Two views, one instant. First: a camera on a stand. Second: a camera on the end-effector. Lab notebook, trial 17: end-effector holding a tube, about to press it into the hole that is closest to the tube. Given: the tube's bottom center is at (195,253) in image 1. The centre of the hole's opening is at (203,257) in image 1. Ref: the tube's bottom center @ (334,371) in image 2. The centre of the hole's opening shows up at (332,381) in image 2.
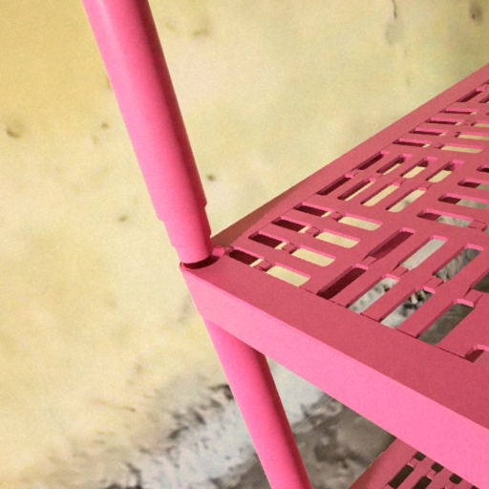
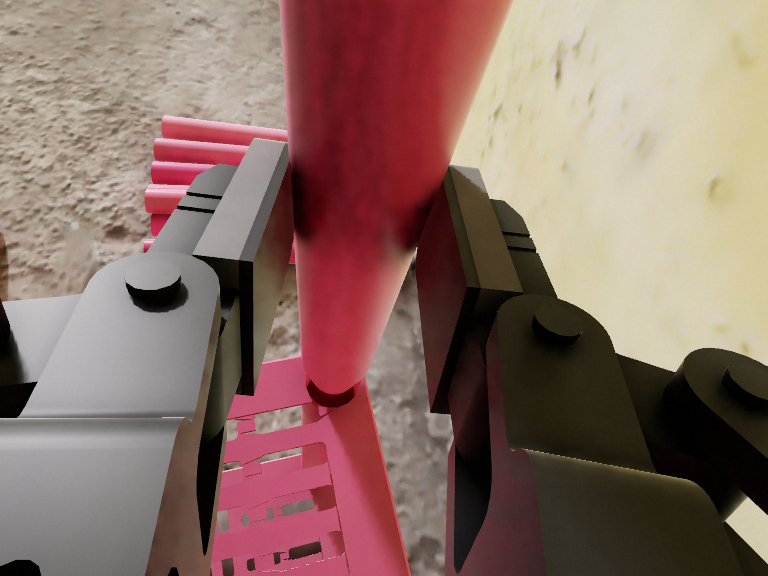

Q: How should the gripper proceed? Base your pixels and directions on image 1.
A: Swing the tube's upper end 3° left, pivoting on its bottom. Shift the tube 2.8 mm right. Then slide it straight in.
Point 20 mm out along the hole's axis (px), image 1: (190,222)
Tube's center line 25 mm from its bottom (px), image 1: (181,207)
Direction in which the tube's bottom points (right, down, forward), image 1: [0.23, 0.85, 0.47]
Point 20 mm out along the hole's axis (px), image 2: (335,365)
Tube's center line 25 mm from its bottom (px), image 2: (336,354)
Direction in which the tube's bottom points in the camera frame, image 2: [-0.12, 0.39, 0.91]
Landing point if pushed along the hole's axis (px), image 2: (333,374)
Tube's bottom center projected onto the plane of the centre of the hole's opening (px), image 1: (198,259)

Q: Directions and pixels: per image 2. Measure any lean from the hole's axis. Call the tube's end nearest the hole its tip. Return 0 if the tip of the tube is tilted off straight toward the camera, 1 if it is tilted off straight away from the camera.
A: 1

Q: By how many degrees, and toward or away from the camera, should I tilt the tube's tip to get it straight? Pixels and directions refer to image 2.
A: 3 degrees, toward the camera.

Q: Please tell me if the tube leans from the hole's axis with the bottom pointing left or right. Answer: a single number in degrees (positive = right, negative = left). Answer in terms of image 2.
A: 0
